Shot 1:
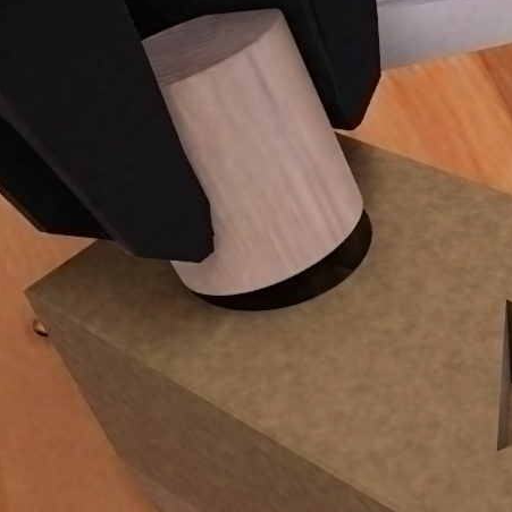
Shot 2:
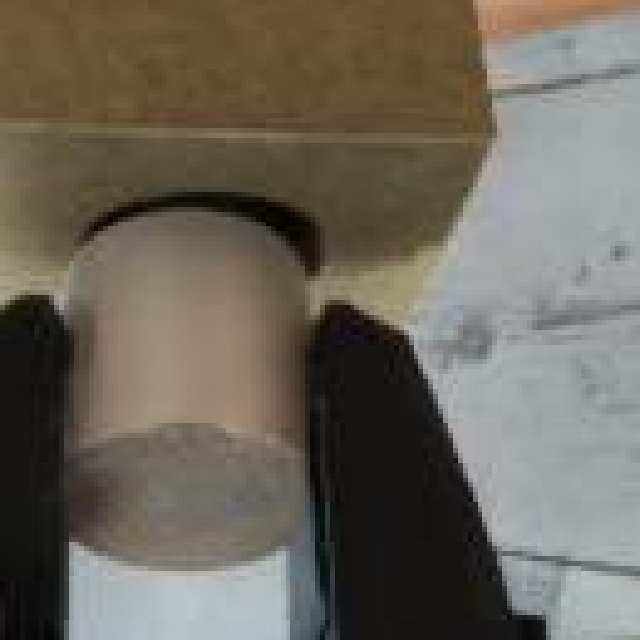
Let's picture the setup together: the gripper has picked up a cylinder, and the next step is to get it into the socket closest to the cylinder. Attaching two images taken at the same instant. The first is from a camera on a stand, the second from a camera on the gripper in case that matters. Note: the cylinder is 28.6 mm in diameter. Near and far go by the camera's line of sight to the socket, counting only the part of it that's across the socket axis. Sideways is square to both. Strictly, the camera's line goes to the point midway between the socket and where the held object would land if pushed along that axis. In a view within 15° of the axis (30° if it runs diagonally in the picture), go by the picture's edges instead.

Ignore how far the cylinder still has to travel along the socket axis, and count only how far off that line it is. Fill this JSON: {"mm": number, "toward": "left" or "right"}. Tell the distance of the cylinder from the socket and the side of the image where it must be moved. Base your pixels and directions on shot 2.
{"mm": 2, "toward": "right"}
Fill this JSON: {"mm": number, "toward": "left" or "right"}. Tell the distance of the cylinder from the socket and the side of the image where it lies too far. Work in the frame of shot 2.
{"mm": 2, "toward": "left"}
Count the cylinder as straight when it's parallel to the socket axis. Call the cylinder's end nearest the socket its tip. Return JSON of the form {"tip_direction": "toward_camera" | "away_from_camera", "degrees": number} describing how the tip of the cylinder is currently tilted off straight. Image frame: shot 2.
{"tip_direction": "away_from_camera", "degrees": 15.3}
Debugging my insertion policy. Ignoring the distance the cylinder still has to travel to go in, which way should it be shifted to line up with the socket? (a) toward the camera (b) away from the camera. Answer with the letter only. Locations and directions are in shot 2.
a
